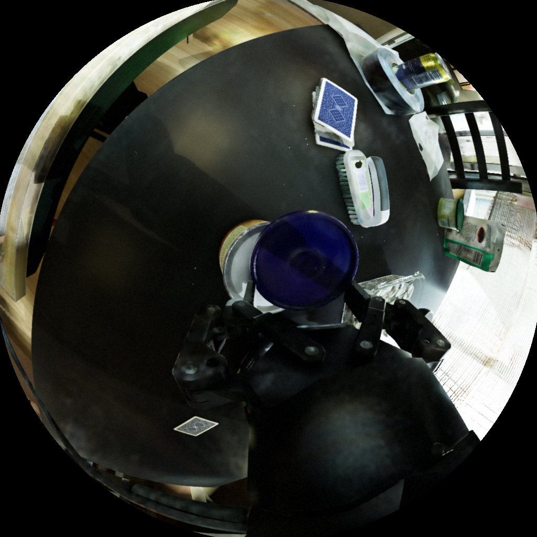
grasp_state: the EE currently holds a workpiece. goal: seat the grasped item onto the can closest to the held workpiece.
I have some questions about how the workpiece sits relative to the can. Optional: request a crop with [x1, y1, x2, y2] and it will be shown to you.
[230, 150, 420, 340]
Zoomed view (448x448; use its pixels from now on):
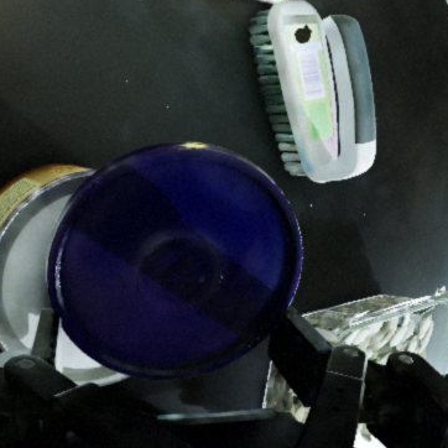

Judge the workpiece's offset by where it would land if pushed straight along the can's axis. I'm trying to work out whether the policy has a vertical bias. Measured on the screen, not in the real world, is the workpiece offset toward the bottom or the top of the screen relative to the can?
Top

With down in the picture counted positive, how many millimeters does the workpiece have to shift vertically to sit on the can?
9.9 mm

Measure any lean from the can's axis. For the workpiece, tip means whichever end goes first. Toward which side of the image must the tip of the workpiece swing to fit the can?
Left

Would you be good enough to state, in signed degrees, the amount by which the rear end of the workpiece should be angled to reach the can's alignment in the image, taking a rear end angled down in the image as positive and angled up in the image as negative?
-11°

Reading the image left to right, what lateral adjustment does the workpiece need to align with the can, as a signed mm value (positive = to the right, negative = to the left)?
-21.0 mm

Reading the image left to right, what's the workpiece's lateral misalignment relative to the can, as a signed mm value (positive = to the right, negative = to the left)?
+21.0 mm
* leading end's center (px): [177, 270]
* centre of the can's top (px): [100, 287]
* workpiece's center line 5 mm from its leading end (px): [179, 277]
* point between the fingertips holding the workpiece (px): [166, 320]
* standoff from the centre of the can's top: 19.4 mm
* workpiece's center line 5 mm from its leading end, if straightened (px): [184, 274]
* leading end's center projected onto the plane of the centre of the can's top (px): [152, 257]
